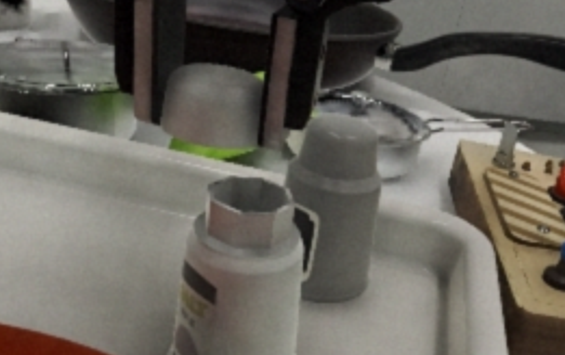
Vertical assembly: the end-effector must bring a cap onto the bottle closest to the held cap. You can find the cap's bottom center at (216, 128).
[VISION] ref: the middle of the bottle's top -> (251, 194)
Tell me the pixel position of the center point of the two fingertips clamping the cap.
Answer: (218, 126)

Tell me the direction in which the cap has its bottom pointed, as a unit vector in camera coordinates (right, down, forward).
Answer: [-0.19, 0.86, 0.48]

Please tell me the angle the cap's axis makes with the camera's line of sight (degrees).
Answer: 71

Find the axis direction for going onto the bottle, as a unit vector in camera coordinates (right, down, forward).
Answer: [-0.18, 0.85, 0.50]

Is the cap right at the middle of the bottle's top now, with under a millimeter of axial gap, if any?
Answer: No

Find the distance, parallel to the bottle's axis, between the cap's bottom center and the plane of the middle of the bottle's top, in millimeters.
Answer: 14 mm

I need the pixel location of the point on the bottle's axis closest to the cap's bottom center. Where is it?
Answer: (256, 149)

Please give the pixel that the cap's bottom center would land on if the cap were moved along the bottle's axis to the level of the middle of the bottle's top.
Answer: (213, 172)

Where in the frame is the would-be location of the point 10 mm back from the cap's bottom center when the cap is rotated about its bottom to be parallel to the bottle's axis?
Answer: (219, 96)

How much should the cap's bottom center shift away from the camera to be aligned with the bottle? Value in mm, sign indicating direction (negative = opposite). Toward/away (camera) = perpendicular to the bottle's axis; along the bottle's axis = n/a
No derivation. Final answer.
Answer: -13

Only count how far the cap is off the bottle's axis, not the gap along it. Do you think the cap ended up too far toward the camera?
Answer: No

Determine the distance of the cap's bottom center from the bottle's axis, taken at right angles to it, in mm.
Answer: 17
